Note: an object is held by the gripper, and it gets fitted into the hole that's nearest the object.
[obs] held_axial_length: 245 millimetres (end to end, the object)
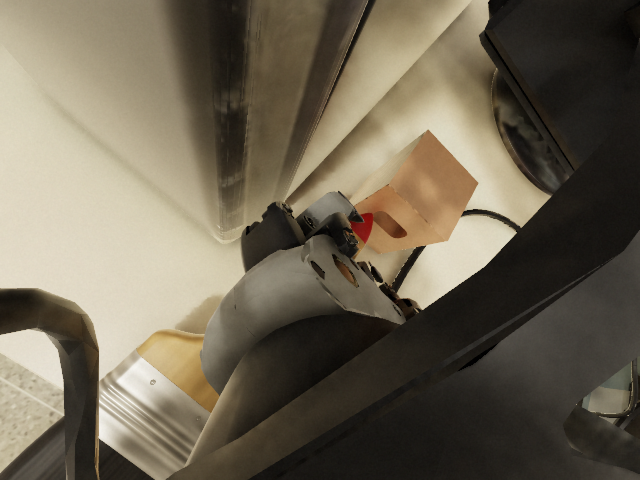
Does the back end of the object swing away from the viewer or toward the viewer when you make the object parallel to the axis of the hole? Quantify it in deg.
away, 1°

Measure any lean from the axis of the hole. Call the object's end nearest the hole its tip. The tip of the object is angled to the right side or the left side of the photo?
It is angled to the right side.

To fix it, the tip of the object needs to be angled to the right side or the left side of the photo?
It needs to be angled to the left side.
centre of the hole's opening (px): (388, 225)
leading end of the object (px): (371, 214)
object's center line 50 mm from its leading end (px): (331, 260)
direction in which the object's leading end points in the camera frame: [0.64, -0.69, 0.33]
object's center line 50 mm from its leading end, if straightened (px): (335, 264)
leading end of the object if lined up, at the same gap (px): (388, 226)
